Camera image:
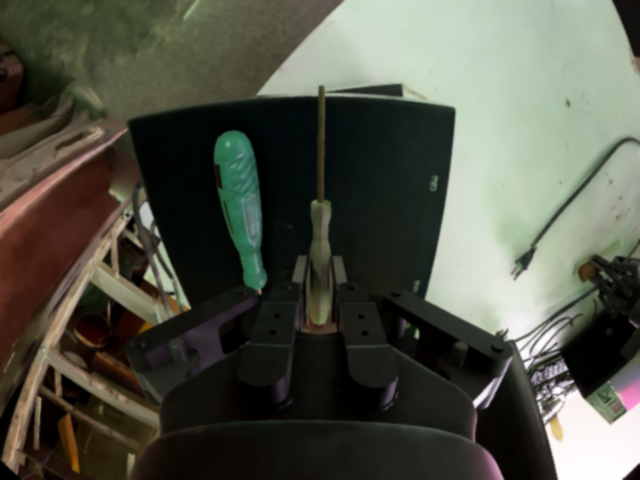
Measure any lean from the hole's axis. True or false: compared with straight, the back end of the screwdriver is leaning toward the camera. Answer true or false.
false
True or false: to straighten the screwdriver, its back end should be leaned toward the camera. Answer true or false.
true
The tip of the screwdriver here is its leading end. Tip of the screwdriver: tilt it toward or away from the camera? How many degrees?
Away, 9°
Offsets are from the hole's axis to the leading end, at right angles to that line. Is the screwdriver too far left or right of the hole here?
right
